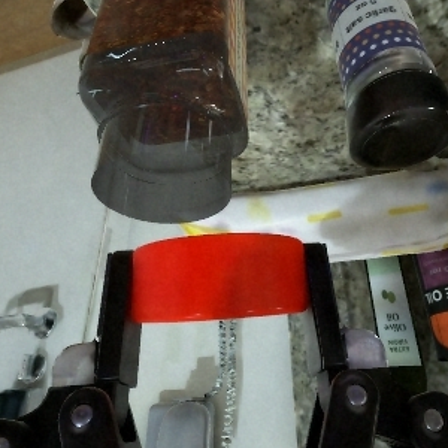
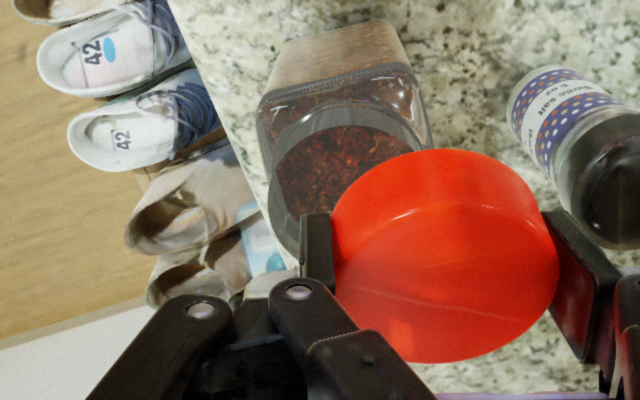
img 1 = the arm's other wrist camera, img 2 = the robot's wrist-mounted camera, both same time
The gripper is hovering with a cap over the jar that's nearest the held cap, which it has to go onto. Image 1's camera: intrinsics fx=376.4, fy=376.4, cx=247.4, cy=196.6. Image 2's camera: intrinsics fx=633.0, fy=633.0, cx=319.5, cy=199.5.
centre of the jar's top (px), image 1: x=163, y=194
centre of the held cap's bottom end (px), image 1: x=219, y=248
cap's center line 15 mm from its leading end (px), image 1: x=221, y=294
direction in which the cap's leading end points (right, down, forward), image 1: [-0.05, -0.96, 0.28]
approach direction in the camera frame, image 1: [-0.02, -0.87, 0.50]
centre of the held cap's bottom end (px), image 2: x=430, y=234
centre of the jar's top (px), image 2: x=350, y=205
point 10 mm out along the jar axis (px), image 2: x=350, y=220
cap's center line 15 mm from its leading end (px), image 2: x=439, y=274
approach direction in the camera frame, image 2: [0.03, -0.42, 0.91]
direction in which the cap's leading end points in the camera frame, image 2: [-0.01, -0.62, 0.79]
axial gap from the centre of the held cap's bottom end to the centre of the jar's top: 23 mm
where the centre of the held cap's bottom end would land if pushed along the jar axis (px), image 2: x=420, y=199
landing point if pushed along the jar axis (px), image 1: x=220, y=191
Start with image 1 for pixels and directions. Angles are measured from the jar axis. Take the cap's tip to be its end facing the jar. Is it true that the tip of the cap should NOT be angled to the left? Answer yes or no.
yes
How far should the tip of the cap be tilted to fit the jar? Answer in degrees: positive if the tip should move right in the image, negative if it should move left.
+3.9°
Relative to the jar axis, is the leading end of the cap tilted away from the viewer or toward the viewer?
toward
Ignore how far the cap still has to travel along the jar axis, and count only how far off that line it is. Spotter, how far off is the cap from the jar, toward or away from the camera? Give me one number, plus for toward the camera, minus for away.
+5 mm
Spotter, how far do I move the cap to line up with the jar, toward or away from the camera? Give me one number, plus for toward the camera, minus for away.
-5 mm
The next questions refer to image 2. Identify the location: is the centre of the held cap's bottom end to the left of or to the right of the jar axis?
right
